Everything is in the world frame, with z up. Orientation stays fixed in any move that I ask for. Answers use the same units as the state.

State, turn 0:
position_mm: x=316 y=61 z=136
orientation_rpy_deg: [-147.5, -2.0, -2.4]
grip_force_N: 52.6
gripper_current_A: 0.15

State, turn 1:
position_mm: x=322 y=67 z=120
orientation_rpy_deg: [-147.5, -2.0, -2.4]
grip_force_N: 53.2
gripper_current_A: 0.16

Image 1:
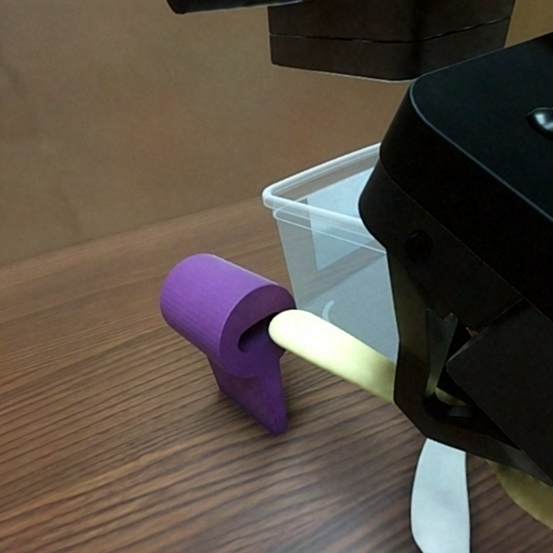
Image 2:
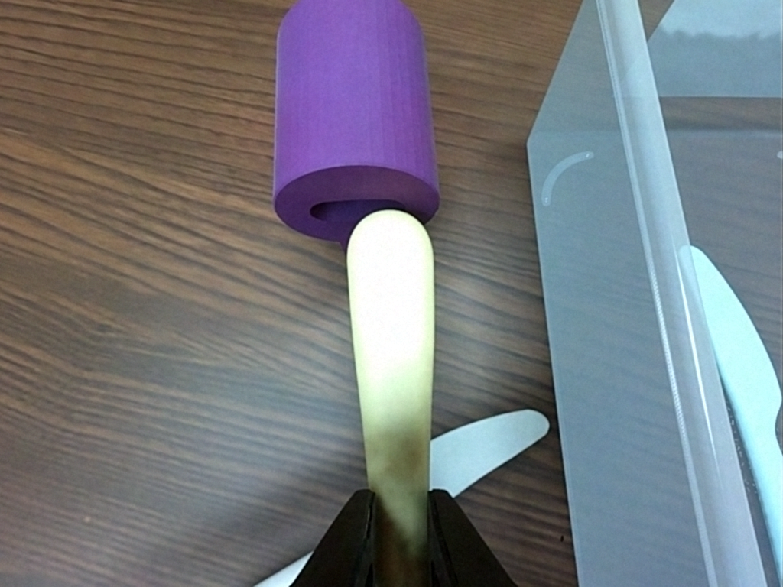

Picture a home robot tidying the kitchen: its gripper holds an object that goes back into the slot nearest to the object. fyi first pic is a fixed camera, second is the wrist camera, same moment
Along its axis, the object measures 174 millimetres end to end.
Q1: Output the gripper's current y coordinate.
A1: 67

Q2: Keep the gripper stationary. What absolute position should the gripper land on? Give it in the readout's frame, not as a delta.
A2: x=322 y=67 z=120

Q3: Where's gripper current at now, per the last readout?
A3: 0.16 A
